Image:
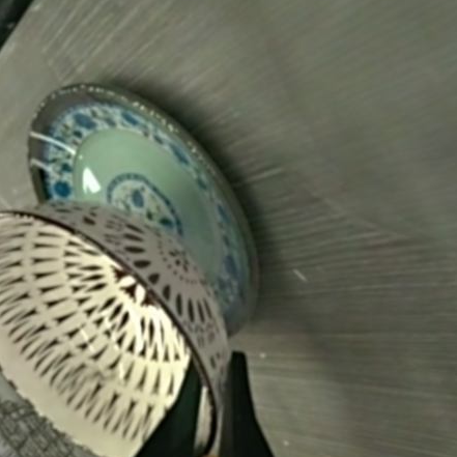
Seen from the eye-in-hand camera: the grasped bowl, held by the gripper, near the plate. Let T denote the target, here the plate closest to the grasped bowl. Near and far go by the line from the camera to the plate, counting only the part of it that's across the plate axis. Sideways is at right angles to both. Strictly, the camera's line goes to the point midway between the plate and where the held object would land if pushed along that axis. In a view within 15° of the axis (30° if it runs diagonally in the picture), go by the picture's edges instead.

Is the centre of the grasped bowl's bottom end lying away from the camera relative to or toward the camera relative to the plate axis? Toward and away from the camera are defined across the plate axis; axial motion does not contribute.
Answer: Toward

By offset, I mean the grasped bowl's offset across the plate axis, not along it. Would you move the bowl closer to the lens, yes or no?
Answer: No

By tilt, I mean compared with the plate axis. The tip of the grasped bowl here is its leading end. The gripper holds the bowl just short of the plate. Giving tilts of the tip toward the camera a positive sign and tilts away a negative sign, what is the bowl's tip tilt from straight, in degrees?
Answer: -10°

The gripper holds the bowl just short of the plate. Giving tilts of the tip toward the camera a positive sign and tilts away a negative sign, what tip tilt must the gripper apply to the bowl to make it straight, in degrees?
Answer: +10°

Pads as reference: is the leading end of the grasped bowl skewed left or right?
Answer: Right

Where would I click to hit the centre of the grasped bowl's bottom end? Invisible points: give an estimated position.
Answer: (158, 264)

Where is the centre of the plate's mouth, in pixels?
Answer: (123, 230)

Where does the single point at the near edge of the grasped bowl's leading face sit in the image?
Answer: (188, 241)

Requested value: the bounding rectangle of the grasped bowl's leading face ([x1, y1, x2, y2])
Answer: [117, 219, 203, 305]

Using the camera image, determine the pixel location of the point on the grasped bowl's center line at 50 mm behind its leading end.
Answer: (89, 336)

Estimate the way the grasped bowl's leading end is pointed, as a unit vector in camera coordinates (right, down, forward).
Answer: [0.45, -0.40, 0.80]

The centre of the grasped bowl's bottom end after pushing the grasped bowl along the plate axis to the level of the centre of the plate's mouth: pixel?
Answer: (168, 254)
